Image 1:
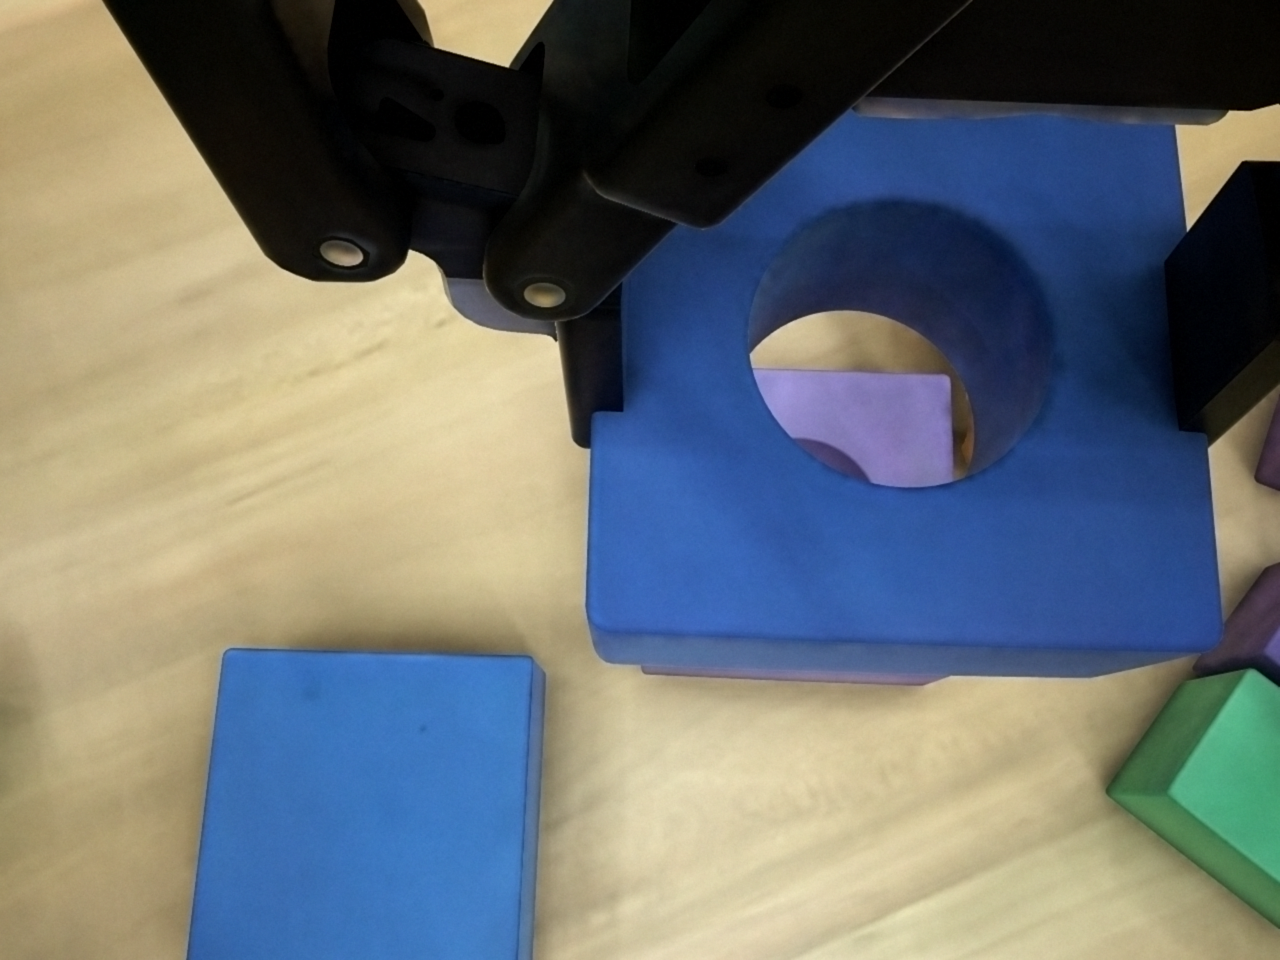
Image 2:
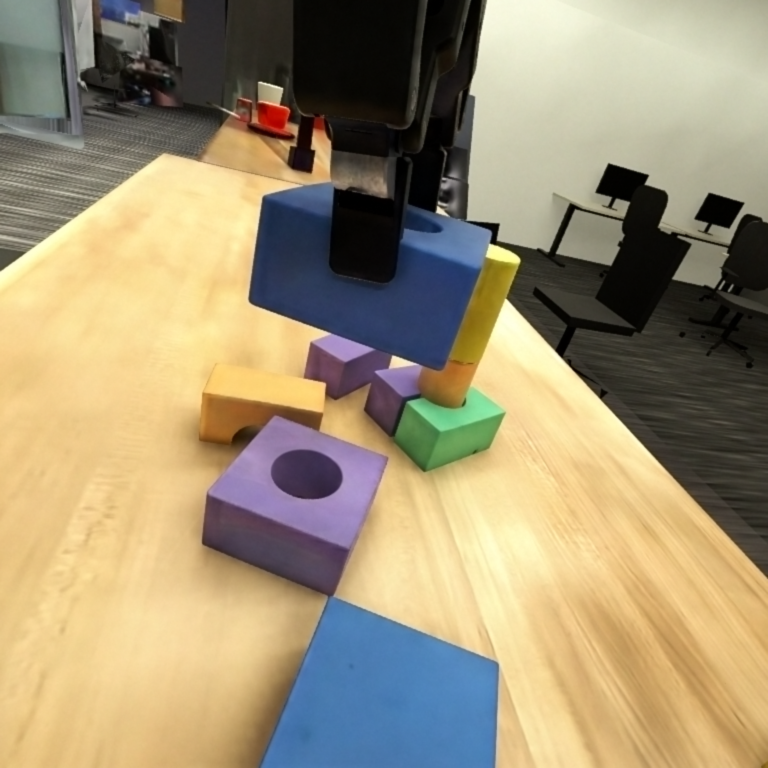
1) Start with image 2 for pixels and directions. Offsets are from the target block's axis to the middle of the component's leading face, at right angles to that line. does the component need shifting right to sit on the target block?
no

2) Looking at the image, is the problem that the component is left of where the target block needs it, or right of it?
It's right of it.

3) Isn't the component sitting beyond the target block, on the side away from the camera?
No
